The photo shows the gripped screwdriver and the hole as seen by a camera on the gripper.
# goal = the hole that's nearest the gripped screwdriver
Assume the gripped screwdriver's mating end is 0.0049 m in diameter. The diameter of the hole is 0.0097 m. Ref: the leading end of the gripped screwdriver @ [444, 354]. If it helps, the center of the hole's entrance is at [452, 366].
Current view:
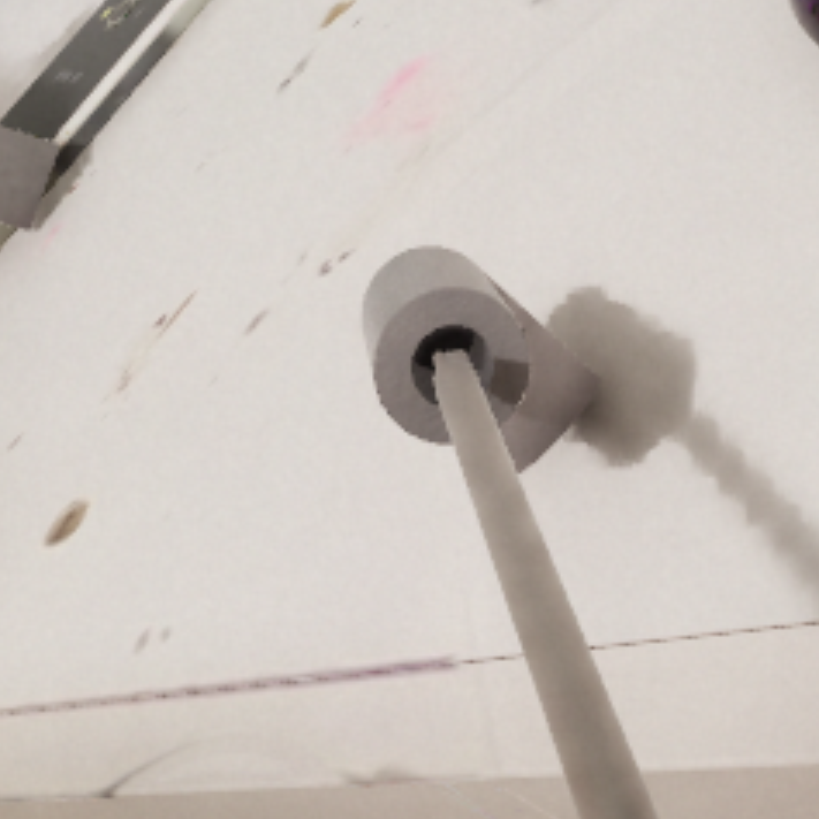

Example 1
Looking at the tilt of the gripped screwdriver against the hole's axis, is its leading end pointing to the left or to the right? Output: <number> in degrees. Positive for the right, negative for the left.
-2
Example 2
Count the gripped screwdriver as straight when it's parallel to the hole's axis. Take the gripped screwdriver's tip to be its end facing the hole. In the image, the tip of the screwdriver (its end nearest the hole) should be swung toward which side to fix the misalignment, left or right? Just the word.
right
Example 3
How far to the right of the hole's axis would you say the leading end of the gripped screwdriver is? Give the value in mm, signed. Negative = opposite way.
-1.2
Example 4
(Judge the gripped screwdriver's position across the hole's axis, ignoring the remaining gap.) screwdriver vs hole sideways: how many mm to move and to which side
1.2 mm, right
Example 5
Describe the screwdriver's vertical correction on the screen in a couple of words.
Move it down
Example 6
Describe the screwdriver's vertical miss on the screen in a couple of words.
Too far up
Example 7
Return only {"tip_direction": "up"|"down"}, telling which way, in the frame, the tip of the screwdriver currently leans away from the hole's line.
{"tip_direction": "up"}
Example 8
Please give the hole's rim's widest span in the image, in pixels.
84 px
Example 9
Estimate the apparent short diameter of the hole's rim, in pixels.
81 px
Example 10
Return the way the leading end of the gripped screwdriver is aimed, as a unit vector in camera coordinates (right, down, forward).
[-0.19, -0.13, 0.97]
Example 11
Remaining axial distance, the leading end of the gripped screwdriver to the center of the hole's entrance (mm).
Hard to tell from nearly end-on: probably 0 to 11 mm. A look from the side would help.
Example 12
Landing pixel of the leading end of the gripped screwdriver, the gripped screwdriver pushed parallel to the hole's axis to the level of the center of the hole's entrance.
[442, 349]
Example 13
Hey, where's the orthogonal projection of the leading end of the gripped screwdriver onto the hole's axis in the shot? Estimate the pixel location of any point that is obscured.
[455, 372]
